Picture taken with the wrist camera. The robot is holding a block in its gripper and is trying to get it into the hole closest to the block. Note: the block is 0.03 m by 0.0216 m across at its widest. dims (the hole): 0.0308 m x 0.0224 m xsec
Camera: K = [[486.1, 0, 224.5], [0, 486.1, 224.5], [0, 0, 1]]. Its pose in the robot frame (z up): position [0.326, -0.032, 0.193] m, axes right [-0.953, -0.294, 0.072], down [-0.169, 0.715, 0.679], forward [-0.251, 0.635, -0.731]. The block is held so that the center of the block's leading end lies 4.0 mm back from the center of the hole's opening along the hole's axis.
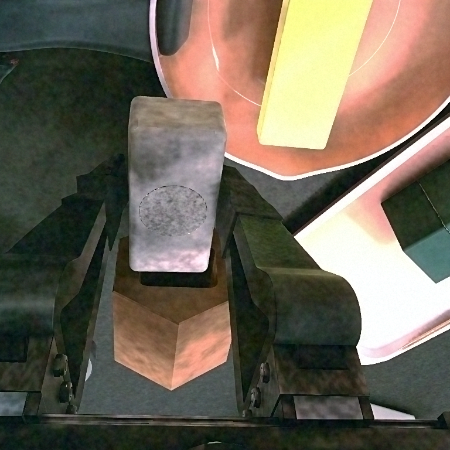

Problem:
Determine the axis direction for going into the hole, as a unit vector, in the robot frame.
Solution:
[-0.16, 0.99, 0.00]

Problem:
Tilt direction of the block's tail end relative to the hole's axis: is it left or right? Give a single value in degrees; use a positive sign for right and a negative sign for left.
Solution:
-0.5

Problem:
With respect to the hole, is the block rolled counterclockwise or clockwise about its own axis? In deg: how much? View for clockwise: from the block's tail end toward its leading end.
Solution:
1.1 deg counterclockwise

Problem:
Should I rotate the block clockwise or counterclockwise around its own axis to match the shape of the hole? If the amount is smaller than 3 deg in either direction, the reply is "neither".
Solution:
neither

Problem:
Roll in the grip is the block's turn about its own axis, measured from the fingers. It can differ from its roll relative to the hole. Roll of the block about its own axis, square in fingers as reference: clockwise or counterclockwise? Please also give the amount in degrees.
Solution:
1.1 deg counterclockwise

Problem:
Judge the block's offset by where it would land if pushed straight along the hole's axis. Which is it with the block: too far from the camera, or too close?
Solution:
Too far from the camera, 1.6 mm.

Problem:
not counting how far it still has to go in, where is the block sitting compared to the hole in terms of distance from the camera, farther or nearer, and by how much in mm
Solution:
farther, 1.6 mm

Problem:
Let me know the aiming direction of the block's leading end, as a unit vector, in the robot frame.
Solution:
[-0.17, 0.98, 0.00]

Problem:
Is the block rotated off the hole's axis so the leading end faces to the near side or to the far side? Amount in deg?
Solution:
0.1 deg to the near side

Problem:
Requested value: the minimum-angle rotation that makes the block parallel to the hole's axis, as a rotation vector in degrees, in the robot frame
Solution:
[0, 0, -1]

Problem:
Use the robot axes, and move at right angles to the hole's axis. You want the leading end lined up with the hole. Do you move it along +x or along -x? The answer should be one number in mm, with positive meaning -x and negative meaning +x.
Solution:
+4.2

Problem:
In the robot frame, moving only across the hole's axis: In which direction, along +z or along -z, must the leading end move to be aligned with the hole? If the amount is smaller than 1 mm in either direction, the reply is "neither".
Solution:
+z
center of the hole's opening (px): [178, 265]
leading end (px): [168, 254]
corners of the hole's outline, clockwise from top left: [141, 244], [215, 247], [218, 288], [138, 285]
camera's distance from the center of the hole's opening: 19.7 cm
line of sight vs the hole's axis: 42.7 deg
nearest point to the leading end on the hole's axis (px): [179, 258]
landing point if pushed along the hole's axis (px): [168, 261]
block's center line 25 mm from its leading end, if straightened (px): [172, 207]
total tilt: 0.5 deg
